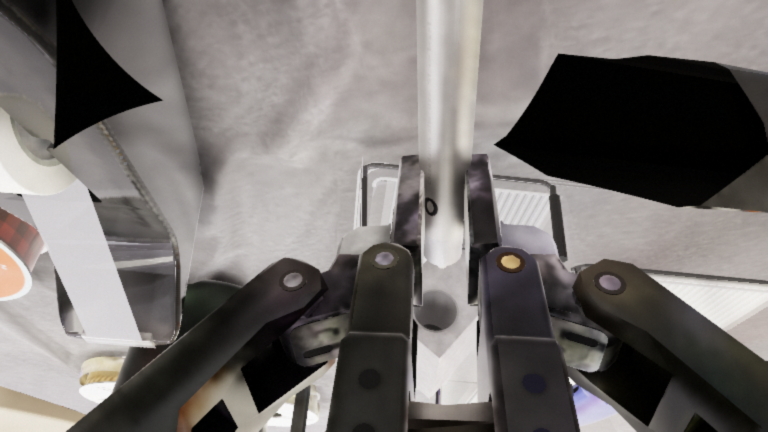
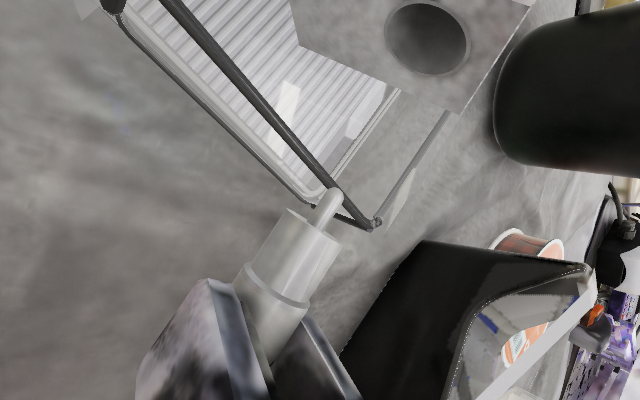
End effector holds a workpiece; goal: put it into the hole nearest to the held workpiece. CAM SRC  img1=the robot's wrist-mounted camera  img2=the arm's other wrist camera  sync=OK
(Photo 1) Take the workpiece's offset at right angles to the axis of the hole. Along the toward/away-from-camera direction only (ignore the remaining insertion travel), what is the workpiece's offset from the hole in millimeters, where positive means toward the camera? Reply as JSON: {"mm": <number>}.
{"mm": 1}
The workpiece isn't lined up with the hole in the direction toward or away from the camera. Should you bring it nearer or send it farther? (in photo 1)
Farther
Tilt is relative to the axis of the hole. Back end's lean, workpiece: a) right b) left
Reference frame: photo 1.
b
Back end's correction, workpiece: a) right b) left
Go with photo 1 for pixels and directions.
a
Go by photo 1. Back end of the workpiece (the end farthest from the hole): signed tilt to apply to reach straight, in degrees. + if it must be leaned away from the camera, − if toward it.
-6°
